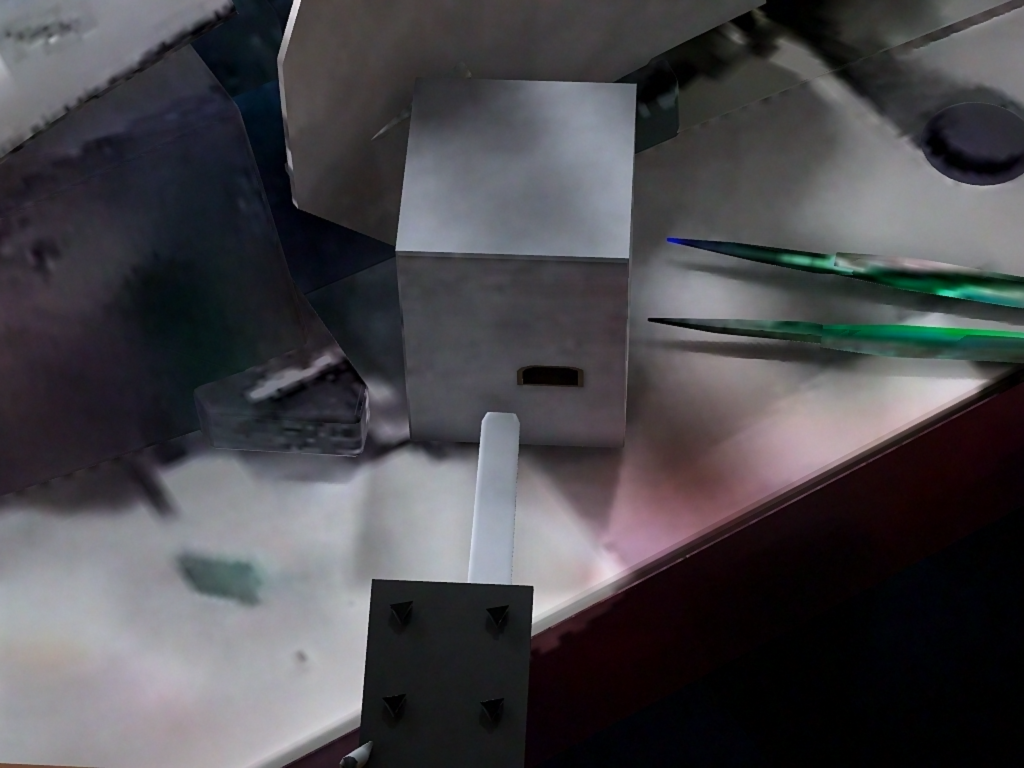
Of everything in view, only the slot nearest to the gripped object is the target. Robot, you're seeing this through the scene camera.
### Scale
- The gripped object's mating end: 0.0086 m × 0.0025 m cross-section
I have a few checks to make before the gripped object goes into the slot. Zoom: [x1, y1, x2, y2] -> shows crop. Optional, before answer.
[400, 310, 640, 550]
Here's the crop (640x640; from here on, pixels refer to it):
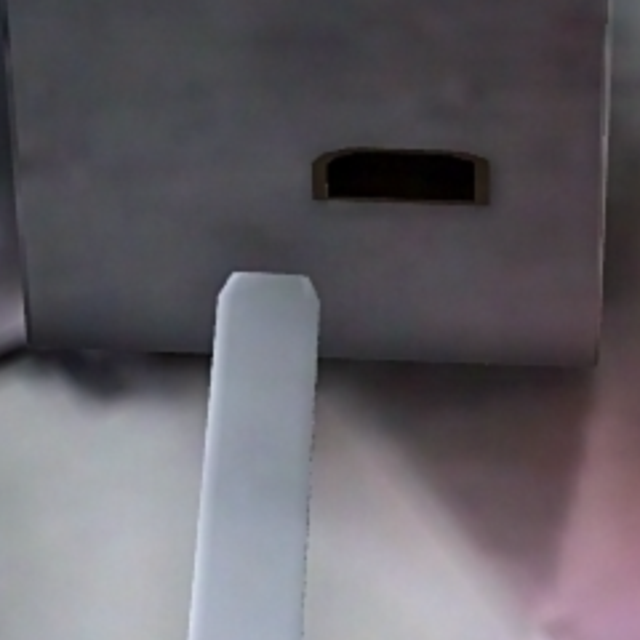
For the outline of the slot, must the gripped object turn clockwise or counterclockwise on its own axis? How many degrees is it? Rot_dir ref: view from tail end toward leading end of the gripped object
1 degree counterclockwise
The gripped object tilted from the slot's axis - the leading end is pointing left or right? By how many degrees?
1 degree left
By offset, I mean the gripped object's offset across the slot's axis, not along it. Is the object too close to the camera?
No.
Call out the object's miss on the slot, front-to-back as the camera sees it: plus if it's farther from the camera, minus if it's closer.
+3 mm
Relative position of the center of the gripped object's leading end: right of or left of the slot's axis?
left
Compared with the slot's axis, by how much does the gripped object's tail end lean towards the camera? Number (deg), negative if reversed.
-16
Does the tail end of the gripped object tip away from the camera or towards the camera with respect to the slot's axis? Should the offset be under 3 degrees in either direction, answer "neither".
away
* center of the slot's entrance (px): (400, 176)
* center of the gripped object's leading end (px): (270, 277)
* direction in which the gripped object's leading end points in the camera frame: [0.05, -0.92, 0.38]
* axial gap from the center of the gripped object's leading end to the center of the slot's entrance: 9 mm
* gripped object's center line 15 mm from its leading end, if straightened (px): (258, 428)
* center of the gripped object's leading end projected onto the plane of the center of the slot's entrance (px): (277, 191)
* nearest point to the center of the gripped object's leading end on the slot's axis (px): (395, 261)
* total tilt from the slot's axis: 16 degrees
